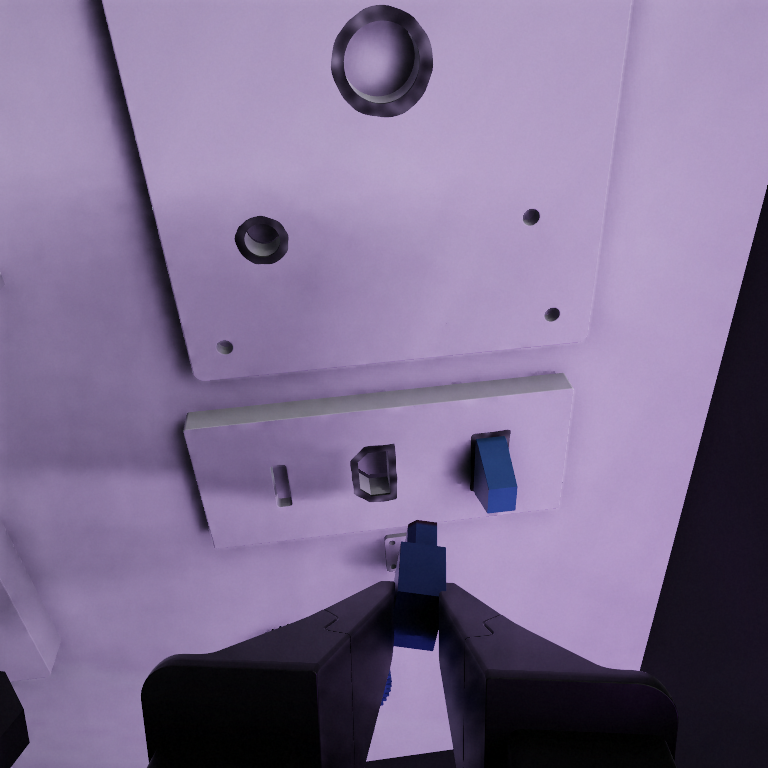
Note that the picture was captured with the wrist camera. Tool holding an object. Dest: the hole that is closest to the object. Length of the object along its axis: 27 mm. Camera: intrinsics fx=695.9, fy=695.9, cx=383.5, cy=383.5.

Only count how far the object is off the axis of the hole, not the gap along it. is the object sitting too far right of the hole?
yes

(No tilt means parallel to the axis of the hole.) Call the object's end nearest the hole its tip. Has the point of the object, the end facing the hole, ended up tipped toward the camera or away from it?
Away from it

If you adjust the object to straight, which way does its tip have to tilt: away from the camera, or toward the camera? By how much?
Toward the camera, 1.8 degrees

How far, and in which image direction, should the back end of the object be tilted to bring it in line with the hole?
10.3° to the right

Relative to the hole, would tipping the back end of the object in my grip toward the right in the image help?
Yes

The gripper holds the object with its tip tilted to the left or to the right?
The tip is tilted to the right.
